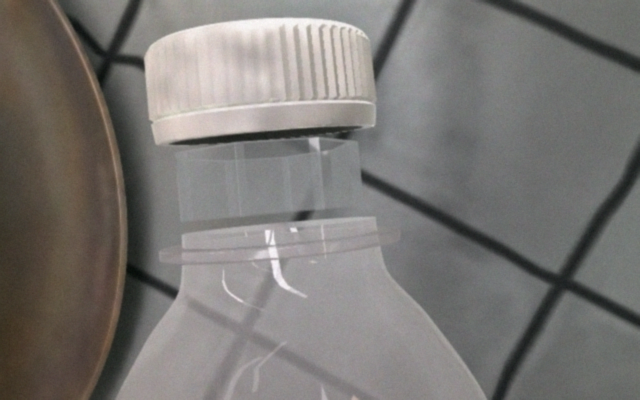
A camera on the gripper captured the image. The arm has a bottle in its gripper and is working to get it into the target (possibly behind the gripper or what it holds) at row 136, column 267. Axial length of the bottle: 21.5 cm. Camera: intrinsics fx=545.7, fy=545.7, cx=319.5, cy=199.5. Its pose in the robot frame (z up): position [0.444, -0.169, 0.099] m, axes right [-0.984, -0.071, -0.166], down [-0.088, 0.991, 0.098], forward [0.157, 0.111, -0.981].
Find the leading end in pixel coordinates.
(265, 150)
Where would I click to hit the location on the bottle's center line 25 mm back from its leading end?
(281, 340)
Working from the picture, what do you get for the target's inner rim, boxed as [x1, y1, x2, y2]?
[168, 125, 362, 145]
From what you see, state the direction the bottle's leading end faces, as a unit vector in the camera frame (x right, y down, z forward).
[-0.09, -1.00, 0.01]
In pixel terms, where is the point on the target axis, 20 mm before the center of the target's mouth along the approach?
(281, 282)
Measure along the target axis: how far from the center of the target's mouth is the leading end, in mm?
2.0 mm
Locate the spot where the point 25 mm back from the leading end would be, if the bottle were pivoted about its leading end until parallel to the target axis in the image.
(283, 335)
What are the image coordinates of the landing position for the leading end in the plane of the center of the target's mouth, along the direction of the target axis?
(263, 135)
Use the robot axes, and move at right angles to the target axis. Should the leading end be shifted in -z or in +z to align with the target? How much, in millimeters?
-z, 1.6 mm
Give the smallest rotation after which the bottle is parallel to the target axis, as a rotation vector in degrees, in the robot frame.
[-5, -1, -1]
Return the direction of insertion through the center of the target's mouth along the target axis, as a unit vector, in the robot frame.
[0.16, -0.99, 0.00]
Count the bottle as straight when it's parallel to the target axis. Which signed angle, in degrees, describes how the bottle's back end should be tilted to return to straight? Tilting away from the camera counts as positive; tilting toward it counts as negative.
+5°
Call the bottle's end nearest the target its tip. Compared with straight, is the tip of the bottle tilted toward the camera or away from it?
The tip is tilted 5° away from the camera.
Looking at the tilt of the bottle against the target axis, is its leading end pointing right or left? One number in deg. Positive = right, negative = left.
1
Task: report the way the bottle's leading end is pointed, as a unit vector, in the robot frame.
[0.17, -0.98, -0.09]
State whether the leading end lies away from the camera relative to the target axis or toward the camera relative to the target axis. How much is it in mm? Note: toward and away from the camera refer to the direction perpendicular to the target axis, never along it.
Can't tell exactly from this view: probably between 6.0 mm toward and 7.0 mm away. I'd look again from closer, or from another side.
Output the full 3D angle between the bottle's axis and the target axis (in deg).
5°
